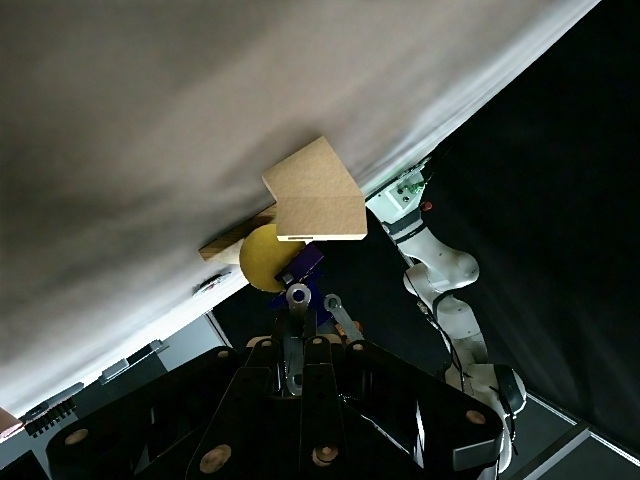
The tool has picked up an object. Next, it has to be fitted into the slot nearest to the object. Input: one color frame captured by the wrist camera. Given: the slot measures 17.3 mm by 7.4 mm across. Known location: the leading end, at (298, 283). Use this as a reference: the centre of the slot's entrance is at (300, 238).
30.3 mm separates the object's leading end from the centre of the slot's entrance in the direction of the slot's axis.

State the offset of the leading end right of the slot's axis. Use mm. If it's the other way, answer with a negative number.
-1.5
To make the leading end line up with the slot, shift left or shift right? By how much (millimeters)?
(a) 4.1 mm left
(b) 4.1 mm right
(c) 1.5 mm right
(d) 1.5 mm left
c
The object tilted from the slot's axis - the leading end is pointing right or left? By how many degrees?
0 deg
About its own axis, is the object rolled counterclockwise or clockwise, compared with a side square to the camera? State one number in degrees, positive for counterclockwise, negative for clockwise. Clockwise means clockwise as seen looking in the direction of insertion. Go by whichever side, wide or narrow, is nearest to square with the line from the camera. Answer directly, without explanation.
5
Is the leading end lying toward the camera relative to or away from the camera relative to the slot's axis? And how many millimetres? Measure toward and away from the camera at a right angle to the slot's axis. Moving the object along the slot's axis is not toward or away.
Hard to tell from this view: somewhere between 3.0 mm toward and 9.0 mm away. I'd look again from closer, or from another side.
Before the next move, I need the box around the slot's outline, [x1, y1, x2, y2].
[287, 236, 313, 239]
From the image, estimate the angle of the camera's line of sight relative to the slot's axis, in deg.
76 deg
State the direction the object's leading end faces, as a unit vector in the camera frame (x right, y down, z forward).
[-0.03, -0.98, 0.20]
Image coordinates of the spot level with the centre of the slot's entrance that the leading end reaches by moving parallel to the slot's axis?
(298, 239)
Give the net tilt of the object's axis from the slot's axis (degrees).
2 deg
